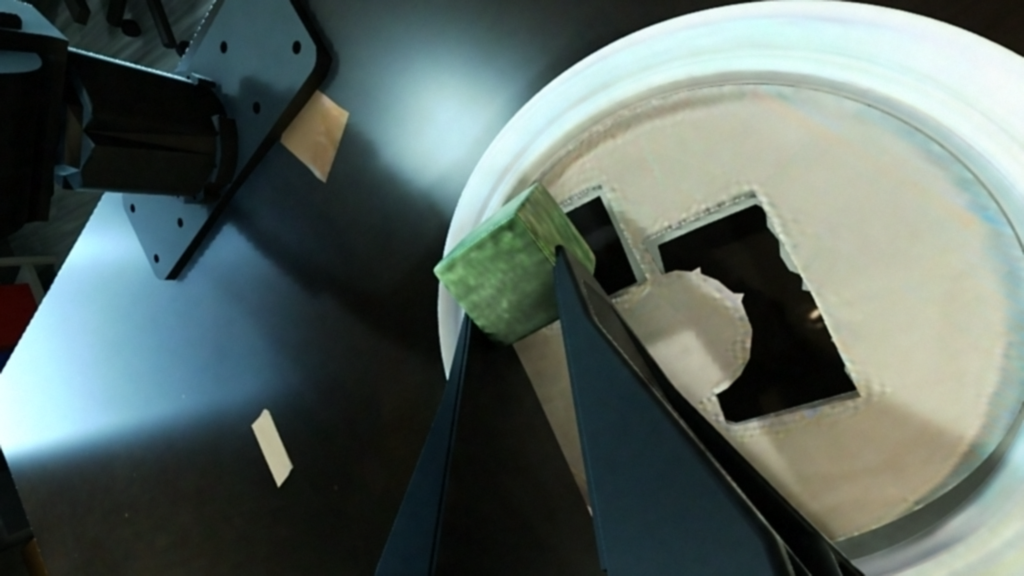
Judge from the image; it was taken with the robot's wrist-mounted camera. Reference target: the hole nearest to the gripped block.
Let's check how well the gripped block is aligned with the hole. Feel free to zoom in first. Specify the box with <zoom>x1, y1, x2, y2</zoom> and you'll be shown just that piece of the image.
<zoom>390, 70, 720, 400</zoom>
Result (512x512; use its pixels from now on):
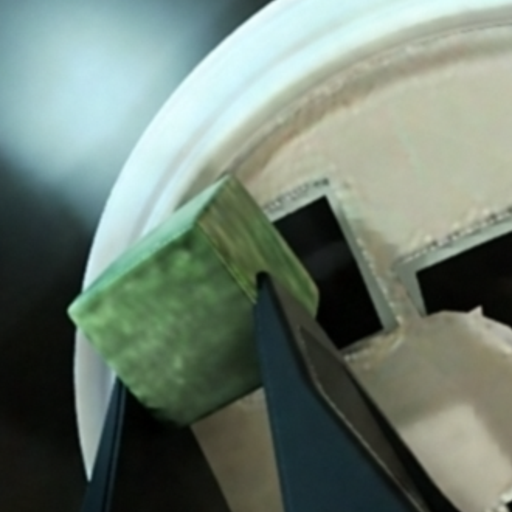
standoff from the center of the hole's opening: 14.2 mm
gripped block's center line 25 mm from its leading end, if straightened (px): (157, 276)
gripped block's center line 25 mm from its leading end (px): (187, 326)
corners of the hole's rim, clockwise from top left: (182, 257), (324, 174), (400, 327), (247, 395)

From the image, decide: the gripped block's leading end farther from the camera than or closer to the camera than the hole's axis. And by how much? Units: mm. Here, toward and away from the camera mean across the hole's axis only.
farther, 8.1 mm

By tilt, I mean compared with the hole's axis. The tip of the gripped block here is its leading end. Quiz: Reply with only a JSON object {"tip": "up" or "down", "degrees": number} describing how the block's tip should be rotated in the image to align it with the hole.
{"tip": "down", "degrees": 21}

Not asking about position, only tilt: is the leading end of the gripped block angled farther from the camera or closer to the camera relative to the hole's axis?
farther
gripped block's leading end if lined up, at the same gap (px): (260, 294)
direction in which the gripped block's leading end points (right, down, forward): [0.25, -0.46, 0.85]

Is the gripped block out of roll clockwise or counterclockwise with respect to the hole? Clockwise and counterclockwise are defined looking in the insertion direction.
counterclockwise

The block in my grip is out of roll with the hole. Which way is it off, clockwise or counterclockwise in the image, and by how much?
Counterclockwise, by 4°.
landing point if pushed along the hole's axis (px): (245, 269)
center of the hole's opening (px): (283, 290)
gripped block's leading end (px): (219, 271)
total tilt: 22 deg
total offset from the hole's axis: 9.8 mm
